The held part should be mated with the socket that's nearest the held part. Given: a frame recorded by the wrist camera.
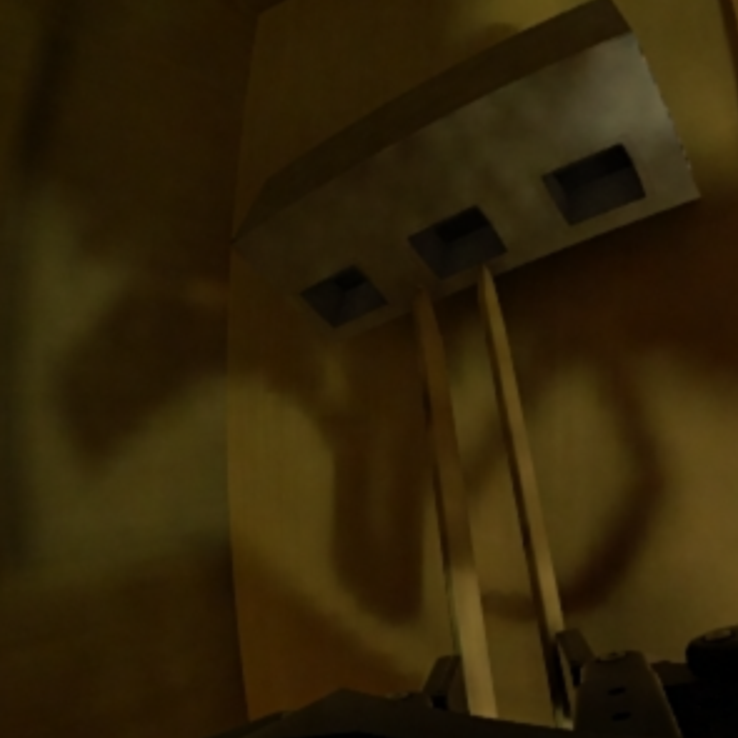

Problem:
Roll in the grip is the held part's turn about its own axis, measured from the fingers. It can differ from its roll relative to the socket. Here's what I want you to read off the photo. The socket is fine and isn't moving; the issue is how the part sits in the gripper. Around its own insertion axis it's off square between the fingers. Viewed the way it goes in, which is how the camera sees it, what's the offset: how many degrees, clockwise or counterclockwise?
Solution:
14 degrees counterclockwise

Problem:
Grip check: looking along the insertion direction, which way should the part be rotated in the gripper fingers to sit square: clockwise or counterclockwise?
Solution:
Clockwise

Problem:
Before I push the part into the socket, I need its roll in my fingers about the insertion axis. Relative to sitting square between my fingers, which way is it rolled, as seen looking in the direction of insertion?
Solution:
Counterclockwise

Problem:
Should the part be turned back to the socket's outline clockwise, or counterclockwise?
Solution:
counterclockwise

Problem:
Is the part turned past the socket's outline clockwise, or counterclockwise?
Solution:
clockwise

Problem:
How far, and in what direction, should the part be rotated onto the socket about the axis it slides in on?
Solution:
9 degrees counterclockwise

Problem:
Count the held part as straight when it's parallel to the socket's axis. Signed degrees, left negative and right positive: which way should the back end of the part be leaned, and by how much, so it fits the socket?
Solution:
-12°

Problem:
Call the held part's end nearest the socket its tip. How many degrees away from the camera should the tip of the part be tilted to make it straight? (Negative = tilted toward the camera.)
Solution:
9°

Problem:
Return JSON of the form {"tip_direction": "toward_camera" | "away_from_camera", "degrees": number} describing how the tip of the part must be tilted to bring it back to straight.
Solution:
{"tip_direction": "away_from_camera", "degrees": 9}

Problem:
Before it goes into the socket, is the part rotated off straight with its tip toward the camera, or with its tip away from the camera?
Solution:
It's rotated with its tip toward the camera.

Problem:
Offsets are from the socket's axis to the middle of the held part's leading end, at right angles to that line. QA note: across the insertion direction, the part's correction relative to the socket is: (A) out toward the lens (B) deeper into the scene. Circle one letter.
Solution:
A

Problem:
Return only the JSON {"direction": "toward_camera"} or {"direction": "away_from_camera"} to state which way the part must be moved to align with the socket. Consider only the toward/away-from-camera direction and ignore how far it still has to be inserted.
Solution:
{"direction": "toward_camera"}
